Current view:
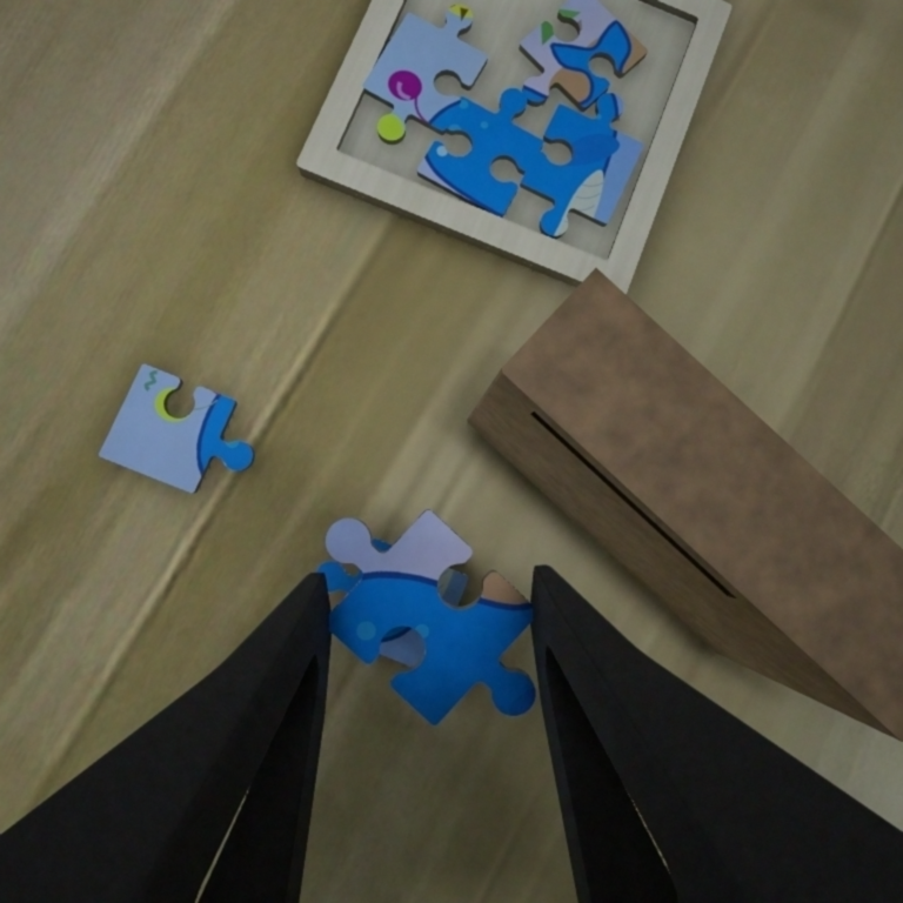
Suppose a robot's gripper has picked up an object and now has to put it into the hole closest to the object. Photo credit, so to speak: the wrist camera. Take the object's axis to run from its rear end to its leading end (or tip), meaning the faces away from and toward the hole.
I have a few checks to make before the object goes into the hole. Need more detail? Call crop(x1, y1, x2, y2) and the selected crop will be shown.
crop(250, 250, 760, 760)
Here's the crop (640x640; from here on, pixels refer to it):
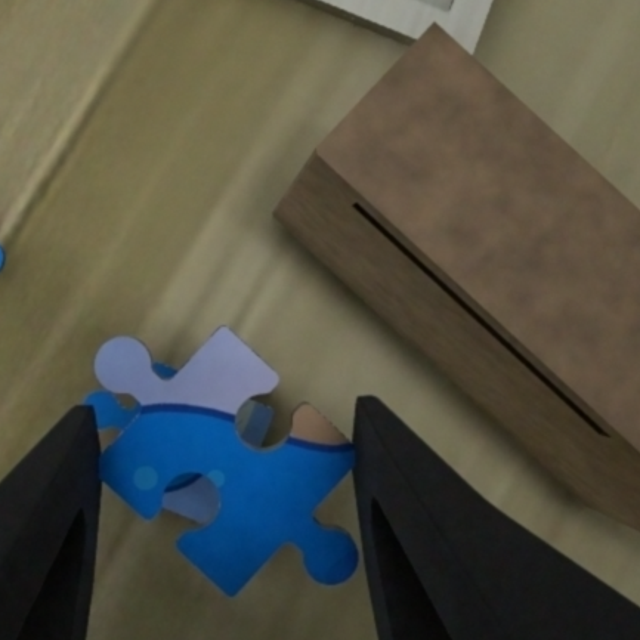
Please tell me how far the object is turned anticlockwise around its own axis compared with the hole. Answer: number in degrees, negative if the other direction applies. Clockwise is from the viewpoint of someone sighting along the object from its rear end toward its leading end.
-2.0
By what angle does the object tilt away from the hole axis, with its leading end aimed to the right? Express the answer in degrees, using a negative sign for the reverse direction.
+1.3
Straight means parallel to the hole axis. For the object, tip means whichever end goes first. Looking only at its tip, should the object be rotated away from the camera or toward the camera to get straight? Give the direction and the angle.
Away from the camera, 5.2°
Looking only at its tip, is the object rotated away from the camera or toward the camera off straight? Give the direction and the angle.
Toward the camera, 5.2°
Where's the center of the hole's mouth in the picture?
[479, 319]
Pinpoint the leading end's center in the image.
[293, 388]
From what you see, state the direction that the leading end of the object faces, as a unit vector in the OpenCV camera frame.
[0.68, -0.73, 0.03]
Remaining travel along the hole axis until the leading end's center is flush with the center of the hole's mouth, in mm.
27.8 mm
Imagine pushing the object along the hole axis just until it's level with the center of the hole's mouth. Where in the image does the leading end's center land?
[408, 259]
